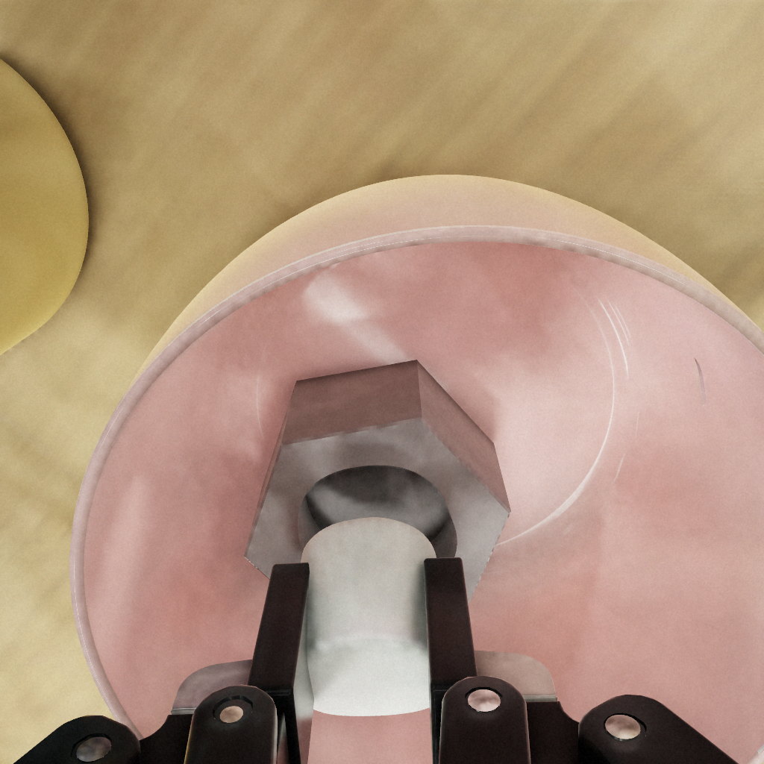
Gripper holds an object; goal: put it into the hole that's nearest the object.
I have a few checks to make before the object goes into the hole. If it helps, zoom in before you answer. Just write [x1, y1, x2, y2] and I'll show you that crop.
[130, 314, 580, 764]
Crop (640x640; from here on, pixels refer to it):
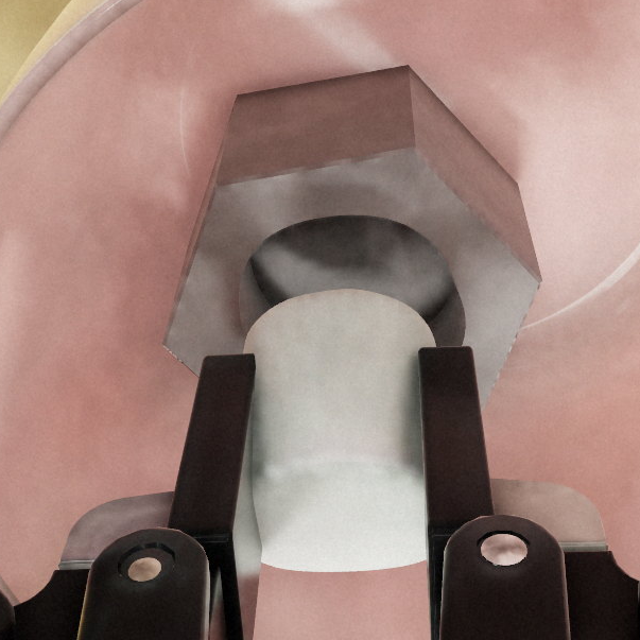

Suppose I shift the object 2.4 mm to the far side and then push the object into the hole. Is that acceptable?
No. Swing the object's tail end 18.9° to the near side, pivoting on its leading end. Then make that move, and slide it straight in.

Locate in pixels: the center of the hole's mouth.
[349, 315]

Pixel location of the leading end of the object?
[342, 344]

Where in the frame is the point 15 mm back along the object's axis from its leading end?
[343, 435]

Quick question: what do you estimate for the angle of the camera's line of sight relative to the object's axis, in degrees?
52.7

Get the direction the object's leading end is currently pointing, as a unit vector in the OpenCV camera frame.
[-0.01, -0.66, 0.75]

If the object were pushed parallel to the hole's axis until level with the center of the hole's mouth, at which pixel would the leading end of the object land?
[344, 301]

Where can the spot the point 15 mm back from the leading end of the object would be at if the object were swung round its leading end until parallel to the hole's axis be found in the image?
[341, 408]

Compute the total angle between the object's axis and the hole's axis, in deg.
18.9
